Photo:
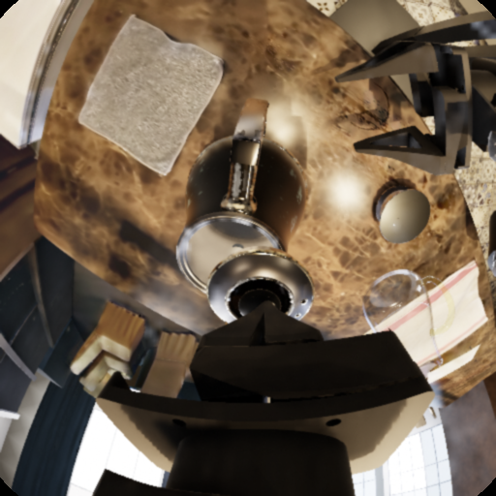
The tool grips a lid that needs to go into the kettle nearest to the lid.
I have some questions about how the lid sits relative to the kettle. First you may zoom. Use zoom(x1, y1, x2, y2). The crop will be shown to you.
zoom(100, 110, 370, 380)
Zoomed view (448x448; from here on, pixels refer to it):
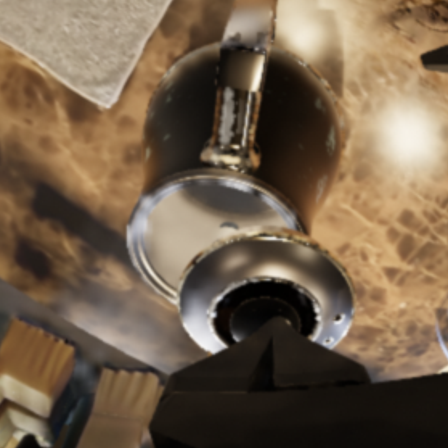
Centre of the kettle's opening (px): x=215, y=257
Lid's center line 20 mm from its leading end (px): x=265, y=319
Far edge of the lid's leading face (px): x=256, y=340
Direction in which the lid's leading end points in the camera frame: [0.07, -0.50, 0.86]
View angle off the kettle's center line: 42 deg
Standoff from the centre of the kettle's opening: 13 mm
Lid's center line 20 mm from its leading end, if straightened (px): x=264, y=322
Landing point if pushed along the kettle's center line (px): x=268, y=271

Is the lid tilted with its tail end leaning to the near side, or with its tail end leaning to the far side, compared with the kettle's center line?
Near side

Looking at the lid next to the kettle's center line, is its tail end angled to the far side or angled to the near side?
Near side

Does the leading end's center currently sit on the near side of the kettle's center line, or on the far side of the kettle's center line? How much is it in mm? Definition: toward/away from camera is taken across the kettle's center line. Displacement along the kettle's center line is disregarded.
Far side, 4 mm

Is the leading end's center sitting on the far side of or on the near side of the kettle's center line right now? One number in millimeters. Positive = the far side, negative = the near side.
4

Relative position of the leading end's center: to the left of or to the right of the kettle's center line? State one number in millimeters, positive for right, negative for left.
26
